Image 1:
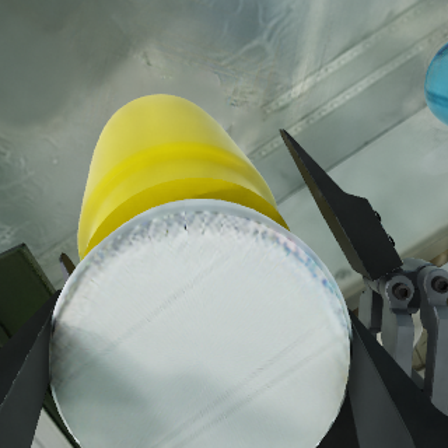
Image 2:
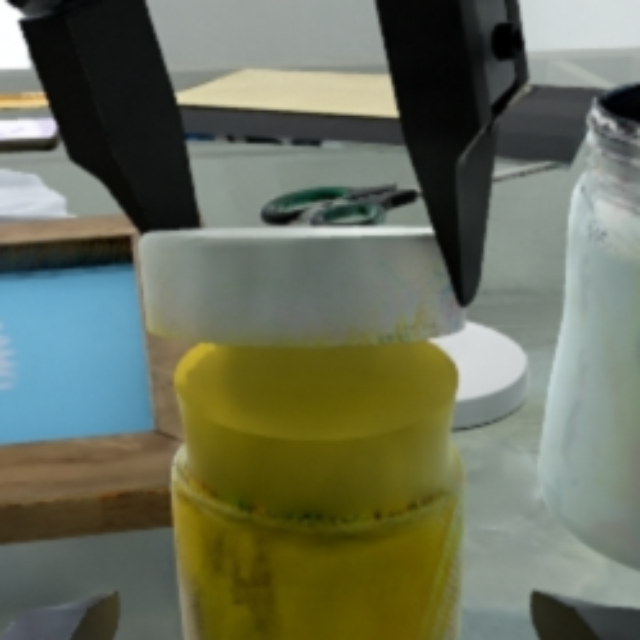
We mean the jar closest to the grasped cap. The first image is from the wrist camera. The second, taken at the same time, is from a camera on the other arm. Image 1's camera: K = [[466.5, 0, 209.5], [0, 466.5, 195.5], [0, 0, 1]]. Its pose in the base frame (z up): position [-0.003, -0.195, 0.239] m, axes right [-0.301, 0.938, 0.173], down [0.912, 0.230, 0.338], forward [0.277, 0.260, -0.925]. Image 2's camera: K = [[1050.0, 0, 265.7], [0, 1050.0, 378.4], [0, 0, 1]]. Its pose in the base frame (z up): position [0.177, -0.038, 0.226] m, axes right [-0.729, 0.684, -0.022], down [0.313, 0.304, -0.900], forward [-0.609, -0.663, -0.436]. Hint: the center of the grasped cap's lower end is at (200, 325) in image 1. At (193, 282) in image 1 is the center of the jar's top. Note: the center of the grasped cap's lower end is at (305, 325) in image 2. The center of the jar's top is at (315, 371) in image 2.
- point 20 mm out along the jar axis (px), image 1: (206, 332)
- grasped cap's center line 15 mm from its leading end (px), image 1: (202, 354)
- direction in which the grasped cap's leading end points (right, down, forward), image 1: [-0.04, -0.10, 0.99]
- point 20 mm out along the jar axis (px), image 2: (315, 271)
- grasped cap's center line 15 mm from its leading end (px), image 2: (304, 241)
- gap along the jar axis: 11 mm
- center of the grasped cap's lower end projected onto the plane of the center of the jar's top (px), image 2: (305, 380)
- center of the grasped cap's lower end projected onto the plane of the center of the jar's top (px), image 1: (193, 298)

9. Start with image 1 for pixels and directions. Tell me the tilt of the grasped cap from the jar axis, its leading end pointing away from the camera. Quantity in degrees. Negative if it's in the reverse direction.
16

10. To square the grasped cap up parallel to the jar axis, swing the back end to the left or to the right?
right

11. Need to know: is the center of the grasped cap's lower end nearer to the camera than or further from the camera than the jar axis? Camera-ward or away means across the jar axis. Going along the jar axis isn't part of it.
further

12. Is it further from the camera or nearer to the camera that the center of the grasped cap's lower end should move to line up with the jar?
nearer
